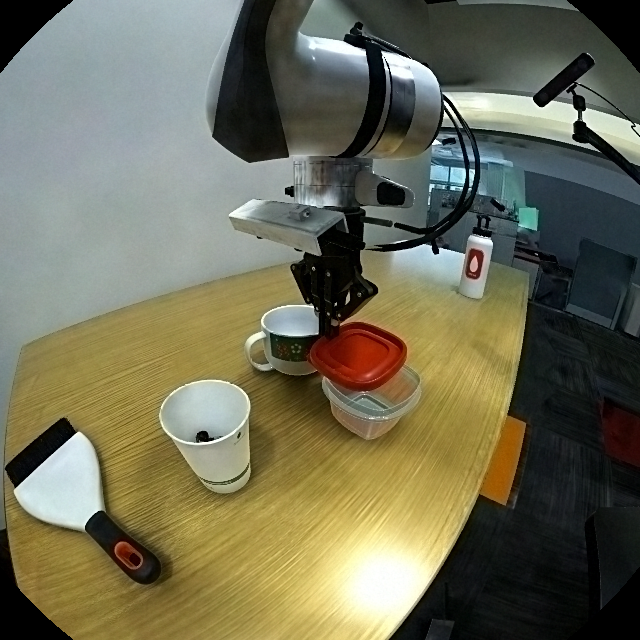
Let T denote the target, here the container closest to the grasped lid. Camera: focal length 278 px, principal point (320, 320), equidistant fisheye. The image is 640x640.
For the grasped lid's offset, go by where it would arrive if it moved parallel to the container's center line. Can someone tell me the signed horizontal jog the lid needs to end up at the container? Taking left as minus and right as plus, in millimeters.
+26.2 mm
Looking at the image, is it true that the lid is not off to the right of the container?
Yes
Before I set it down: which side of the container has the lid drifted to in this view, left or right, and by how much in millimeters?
Left, 26.2 millimeters
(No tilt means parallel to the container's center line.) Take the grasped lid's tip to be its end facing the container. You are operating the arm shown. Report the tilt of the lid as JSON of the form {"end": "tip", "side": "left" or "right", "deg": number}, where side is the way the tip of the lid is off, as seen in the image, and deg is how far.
{"end": "tip", "side": "right", "deg": 4}
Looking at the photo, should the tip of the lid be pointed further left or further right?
It should be pointed further left.
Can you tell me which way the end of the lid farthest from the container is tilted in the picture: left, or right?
Left
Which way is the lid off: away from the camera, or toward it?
away
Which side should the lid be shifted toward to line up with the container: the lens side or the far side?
the lens side
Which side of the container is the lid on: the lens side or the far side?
the far side
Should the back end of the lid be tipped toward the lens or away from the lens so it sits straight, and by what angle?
Away from the lens, 8°
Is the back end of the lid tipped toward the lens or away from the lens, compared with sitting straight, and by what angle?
Toward the lens, 8°
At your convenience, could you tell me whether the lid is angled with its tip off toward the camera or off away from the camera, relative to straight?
Away
